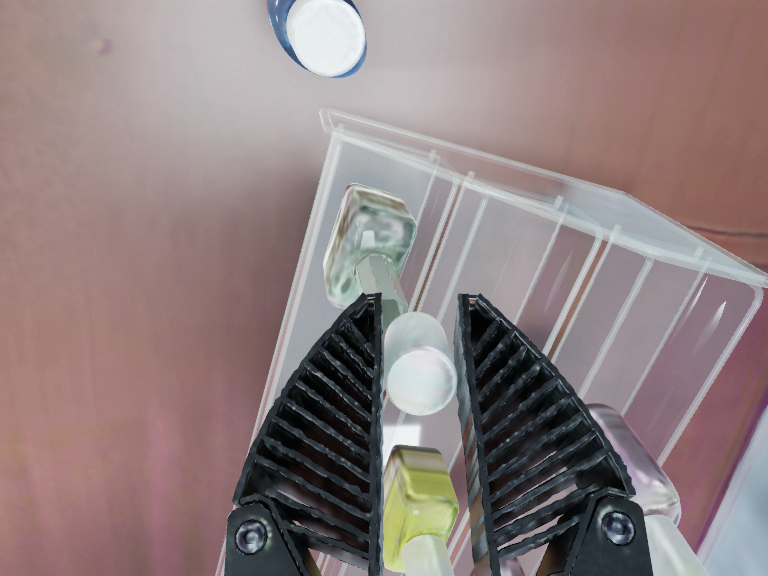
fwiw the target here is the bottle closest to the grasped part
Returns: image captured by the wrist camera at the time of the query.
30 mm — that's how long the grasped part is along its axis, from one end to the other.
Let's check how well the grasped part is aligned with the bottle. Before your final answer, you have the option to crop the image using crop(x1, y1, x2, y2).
crop(300, 280, 510, 490)
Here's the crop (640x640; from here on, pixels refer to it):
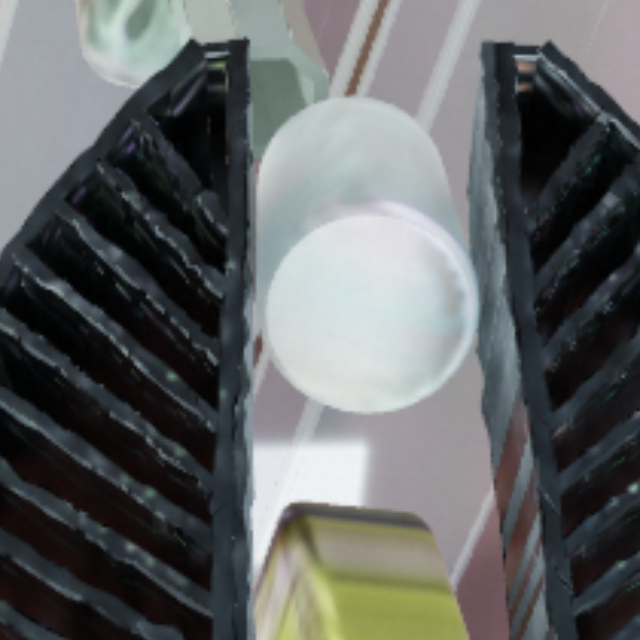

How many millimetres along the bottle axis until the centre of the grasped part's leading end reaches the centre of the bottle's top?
8 mm

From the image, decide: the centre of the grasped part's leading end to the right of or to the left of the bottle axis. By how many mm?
5 mm right

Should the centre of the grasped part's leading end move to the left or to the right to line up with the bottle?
Left

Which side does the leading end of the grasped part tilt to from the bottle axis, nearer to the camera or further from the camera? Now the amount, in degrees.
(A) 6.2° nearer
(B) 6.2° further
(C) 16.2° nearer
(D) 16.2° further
D

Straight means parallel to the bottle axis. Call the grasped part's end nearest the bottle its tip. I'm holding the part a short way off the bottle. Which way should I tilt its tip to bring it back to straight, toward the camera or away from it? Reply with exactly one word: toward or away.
toward

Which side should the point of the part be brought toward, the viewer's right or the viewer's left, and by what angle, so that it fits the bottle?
The viewer's left, 4.0°

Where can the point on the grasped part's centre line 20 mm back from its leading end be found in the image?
[362, 265]

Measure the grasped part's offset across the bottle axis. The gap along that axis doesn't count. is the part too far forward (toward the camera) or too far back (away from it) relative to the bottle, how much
too far back, 6 mm

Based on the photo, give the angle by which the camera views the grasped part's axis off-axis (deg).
17.2

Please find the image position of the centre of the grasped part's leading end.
[351, 187]

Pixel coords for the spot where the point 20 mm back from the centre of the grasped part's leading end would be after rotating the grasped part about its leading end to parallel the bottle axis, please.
[400, 322]

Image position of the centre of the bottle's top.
[265, 102]

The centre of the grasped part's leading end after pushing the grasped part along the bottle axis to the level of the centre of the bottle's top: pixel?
[334, 140]

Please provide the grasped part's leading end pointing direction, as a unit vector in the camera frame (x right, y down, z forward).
[0.01, -0.21, 0.98]
